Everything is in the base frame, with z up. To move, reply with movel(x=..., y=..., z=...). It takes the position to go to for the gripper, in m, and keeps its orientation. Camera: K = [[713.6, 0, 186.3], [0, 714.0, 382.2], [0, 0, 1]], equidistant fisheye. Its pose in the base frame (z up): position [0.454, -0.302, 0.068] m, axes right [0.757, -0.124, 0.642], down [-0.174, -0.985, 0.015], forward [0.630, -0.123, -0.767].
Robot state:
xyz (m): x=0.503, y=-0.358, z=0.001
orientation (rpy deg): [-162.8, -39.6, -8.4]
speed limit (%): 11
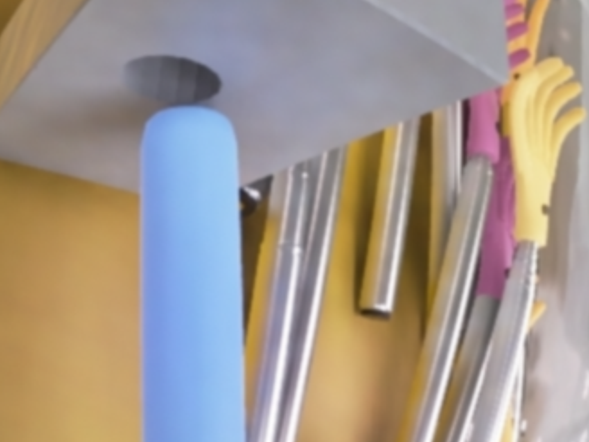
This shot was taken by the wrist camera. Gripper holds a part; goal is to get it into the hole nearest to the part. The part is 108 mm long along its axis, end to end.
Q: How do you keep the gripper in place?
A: movel(x=0.503, y=-0.358, z=0.001)
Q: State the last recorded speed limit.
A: 11%
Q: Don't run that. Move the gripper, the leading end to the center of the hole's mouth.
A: movel(x=0.499, y=-0.353, z=0.003)
